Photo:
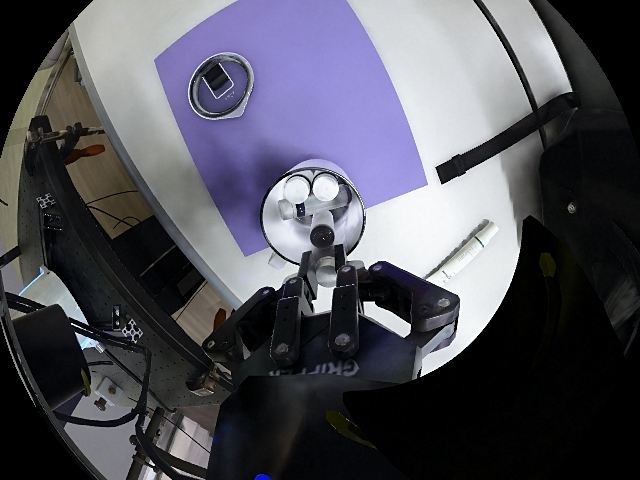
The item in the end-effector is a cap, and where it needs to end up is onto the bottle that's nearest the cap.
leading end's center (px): x=328, y=267
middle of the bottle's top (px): x=322, y=241
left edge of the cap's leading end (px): x=315, y=267
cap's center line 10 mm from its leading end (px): x=328, y=274
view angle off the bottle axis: 24°
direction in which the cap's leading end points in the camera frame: [0.03, -0.42, 0.91]
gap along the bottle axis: 29.4 mm
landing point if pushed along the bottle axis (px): x=328, y=251

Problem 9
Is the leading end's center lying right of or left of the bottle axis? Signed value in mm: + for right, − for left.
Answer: +5.6

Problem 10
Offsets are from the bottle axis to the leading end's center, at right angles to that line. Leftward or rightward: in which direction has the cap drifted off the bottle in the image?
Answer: Rightward

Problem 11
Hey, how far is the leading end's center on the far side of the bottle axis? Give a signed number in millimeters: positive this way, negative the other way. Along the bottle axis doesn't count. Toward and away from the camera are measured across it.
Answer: +10.3

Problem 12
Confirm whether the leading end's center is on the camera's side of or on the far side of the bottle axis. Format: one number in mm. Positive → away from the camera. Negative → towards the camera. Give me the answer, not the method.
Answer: +10.3
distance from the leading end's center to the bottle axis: 11.7 mm
